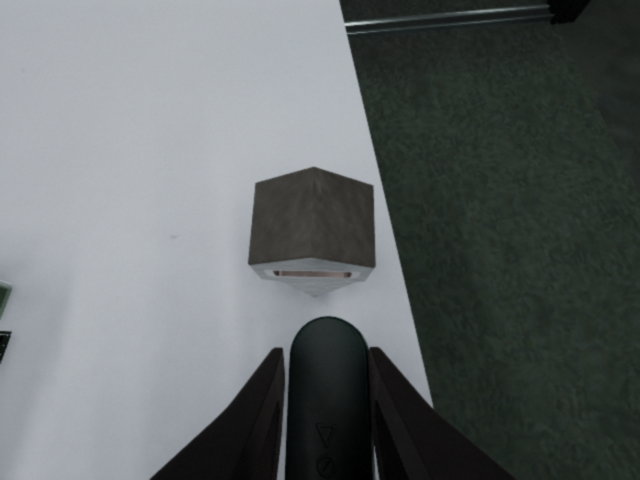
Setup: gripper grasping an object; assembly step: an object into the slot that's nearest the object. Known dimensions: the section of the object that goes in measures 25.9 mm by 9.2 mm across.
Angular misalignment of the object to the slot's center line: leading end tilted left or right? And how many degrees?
Left, 0.7°
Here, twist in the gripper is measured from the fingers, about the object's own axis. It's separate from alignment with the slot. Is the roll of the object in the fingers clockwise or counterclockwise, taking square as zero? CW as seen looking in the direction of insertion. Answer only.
Counterclockwise
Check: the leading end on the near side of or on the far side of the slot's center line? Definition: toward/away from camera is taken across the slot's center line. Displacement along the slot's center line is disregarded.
Far side
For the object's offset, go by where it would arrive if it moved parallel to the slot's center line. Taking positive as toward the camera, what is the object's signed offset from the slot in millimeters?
-5 mm
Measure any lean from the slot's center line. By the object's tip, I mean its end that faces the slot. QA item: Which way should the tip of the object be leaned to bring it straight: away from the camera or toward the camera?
The tip should be leaned 1.6° toward the camera.
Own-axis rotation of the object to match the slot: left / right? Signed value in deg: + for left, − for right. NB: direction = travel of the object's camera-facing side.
-15.2
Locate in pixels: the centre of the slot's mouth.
(312, 274)
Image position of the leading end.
(329, 317)
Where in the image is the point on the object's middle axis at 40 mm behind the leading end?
(329, 451)
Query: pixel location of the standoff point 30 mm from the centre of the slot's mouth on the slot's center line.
(309, 368)
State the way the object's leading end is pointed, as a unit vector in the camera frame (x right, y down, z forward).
[0.01, -0.94, 0.33]
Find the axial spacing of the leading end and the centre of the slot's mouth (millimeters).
14 mm
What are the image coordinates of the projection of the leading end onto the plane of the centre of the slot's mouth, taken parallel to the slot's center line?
(330, 277)
